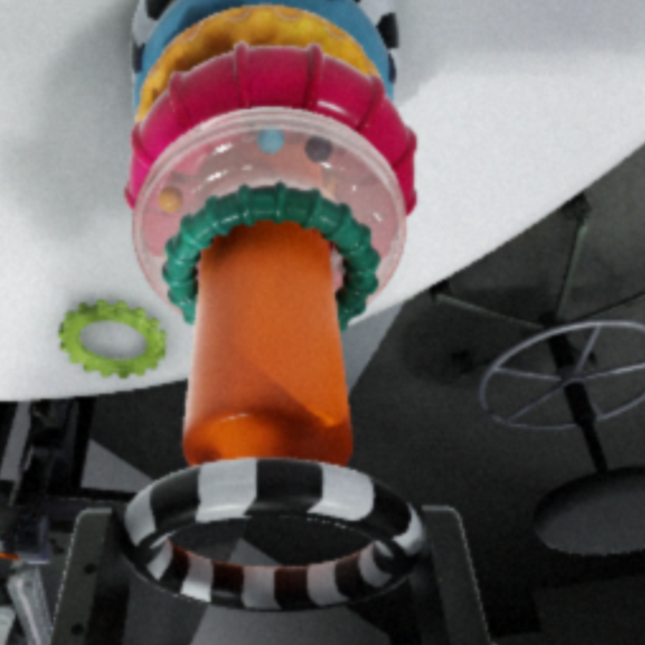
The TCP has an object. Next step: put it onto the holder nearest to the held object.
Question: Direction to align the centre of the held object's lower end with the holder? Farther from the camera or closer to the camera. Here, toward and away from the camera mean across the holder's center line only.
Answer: farther

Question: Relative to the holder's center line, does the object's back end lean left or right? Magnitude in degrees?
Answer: 0 degrees
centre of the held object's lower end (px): (268, 521)
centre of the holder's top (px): (267, 460)
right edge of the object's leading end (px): (408, 522)
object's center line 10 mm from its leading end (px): (268, 568)
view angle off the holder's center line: 60 degrees
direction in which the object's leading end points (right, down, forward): [0.03, -0.81, 0.59]
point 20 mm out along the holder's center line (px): (267, 540)
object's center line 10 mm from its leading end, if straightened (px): (268, 568)
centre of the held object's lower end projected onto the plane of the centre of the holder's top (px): (267, 440)
